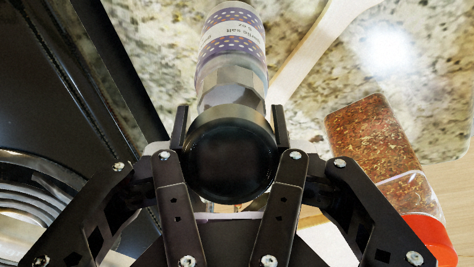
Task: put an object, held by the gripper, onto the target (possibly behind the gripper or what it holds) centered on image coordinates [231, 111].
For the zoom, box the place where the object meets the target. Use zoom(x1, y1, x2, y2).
zoom(120, 40, 310, 230)
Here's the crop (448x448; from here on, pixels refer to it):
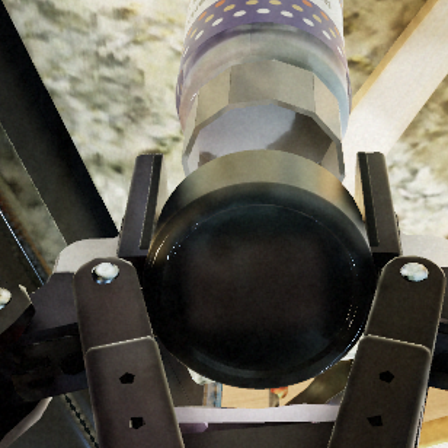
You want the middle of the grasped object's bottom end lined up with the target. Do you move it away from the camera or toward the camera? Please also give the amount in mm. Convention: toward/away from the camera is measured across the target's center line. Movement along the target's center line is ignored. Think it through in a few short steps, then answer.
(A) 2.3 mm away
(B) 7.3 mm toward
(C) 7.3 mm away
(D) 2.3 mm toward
Leading end at (262, 247), target at (264, 168)
Gap along the axis ≈ 30.7 mm
Pushed straight on, it lands at (264, 160)
Its miss has a component of 7.8 px toward the camera
Scale that way ≈ 3.39 px/mm
Offset = 7.8 / 3.39 = 2.3 mm
So: A
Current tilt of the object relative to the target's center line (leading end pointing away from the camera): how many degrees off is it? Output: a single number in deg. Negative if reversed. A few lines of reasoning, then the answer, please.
If it were straight, the object would be seen about 42° from end-on
It's seen about 25° from end-on
Its back end leans 42 - 25 = 17° toward the camera, so its leading end points away from the camera
So: 17
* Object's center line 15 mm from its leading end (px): (261, 279)
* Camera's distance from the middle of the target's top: 22.1 cm
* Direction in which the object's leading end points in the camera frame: [0.00, -0.40, 0.92]
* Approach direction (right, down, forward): [0.00, -0.64, 0.76]
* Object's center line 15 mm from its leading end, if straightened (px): (261, 297)
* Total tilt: 17°
